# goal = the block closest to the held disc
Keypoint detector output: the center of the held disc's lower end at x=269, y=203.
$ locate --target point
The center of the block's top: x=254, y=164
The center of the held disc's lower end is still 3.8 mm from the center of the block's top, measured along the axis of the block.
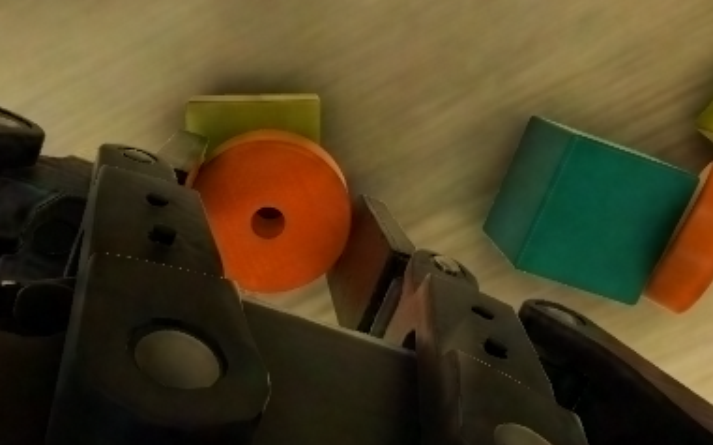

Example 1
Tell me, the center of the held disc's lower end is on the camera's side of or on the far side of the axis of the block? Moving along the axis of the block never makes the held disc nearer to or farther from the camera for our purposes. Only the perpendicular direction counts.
far side
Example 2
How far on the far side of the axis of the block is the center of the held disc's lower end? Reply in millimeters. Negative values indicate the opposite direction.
7.8
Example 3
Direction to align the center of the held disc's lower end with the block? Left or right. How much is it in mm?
left, 5.2 mm
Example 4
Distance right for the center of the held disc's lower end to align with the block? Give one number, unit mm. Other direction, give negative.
-5.2
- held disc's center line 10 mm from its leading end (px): x=268, y=221
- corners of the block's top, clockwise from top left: x=183, y=101, x=321, y=99, x=321, y=223, x=190, y=225
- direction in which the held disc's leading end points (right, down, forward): [-0.03, -0.33, 0.94]
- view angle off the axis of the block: 15 deg
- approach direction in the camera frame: [-0.04, -0.25, 0.97]
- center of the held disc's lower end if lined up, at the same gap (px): x=253, y=168
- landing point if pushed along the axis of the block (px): x=270, y=198
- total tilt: 5 deg
